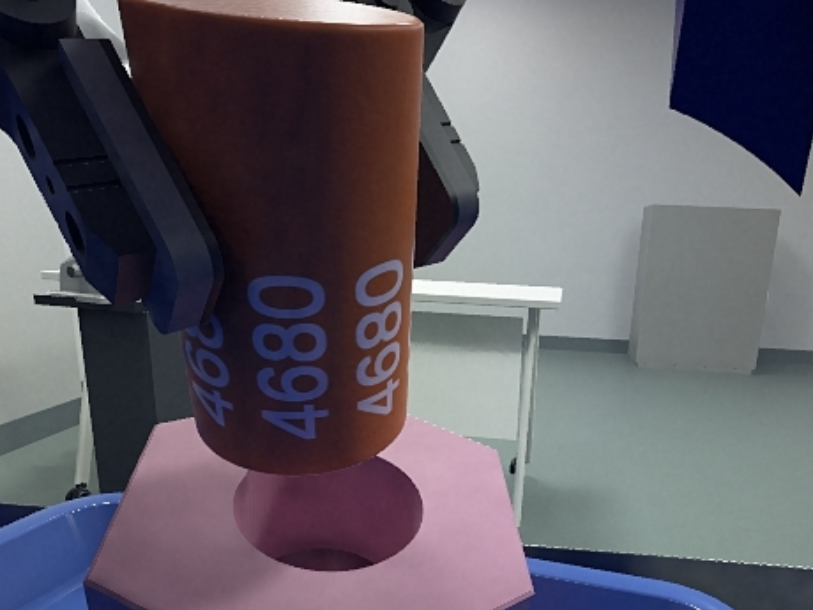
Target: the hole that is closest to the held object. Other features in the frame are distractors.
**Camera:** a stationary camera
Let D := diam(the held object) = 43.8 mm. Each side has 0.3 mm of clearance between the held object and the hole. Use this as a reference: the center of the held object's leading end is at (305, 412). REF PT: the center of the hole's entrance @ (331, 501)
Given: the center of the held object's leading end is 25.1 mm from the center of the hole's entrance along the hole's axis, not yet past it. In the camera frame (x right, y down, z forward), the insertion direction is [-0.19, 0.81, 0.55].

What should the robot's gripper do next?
Swing the held object's tail end 5.5° right, pivoting on its leading end. Move the held object 7 mm right. Then guide it straight in.
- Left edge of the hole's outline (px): (233, 497)
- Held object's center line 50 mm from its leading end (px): (289, 175)
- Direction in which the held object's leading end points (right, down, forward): [-0.10, 0.81, 0.58]
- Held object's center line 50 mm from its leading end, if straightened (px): (318, 177)
